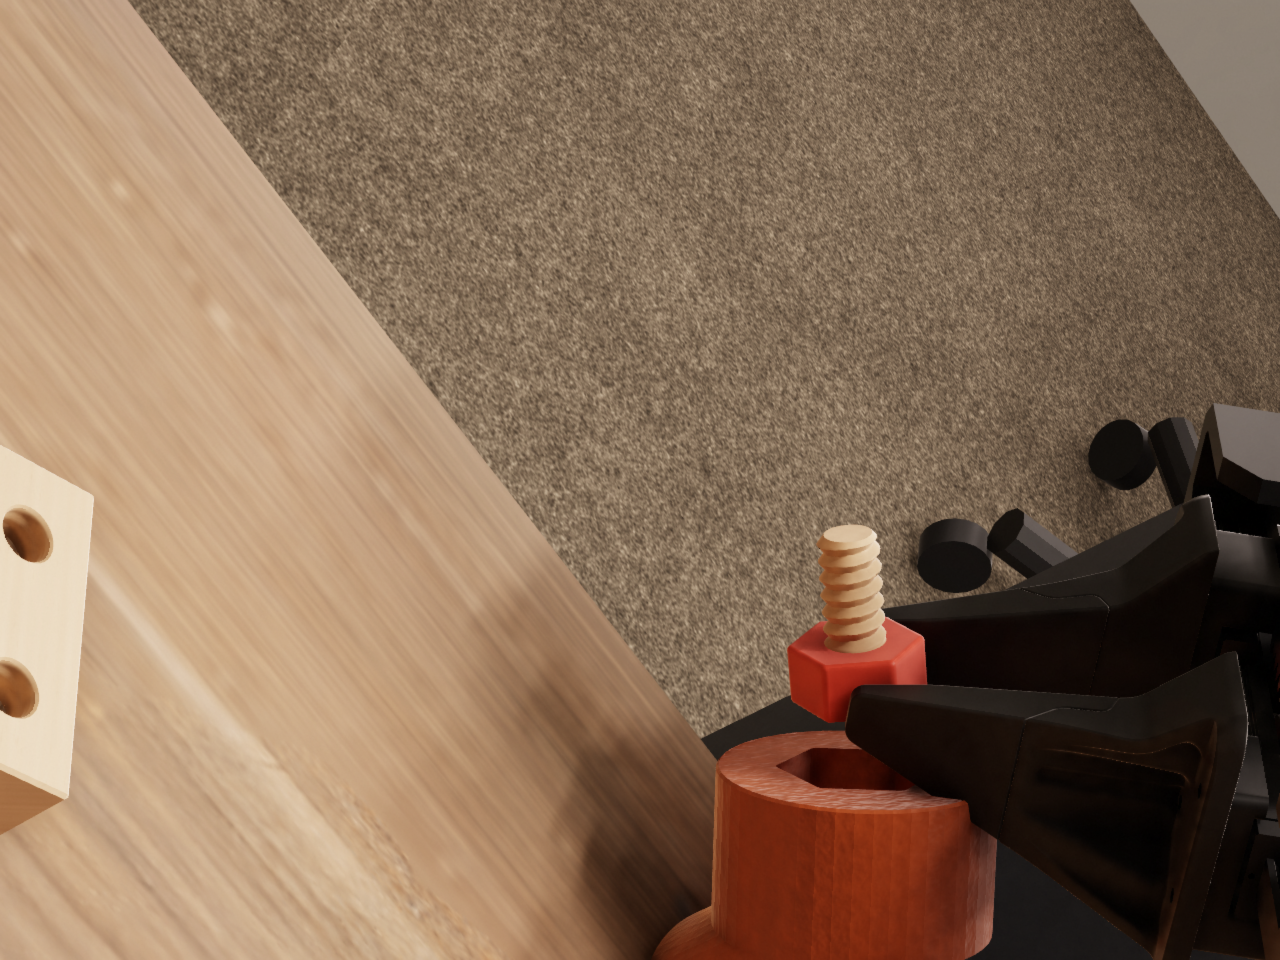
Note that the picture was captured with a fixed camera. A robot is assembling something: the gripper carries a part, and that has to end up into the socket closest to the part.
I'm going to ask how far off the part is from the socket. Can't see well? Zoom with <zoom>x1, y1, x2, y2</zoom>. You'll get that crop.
<zoom>590, 380, 1040, 830</zoom>
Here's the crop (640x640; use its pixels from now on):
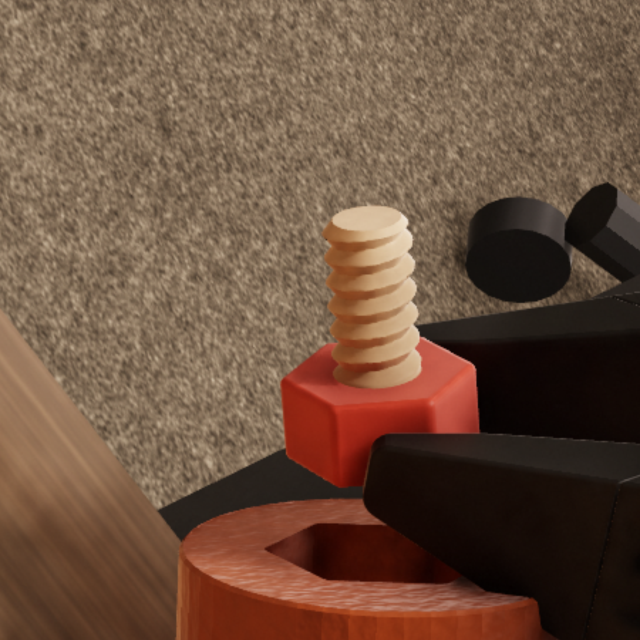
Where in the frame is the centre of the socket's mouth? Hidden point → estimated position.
(380, 552)
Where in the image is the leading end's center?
(383, 450)
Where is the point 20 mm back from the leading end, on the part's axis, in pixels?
(373, 319)
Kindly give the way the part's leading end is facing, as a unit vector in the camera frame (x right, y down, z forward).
[0.09, 0.94, 0.34]
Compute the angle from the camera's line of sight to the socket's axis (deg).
74°
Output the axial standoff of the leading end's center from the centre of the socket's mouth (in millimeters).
14.8 mm
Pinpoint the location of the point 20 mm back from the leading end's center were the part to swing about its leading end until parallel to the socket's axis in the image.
(388, 312)
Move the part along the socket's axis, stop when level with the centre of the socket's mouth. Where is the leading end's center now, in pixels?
(379, 552)
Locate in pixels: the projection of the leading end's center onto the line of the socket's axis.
(384, 451)
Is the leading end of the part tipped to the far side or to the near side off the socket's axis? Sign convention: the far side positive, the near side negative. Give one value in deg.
9
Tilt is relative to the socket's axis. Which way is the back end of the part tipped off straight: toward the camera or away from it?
The back end is tipped toward the camera.
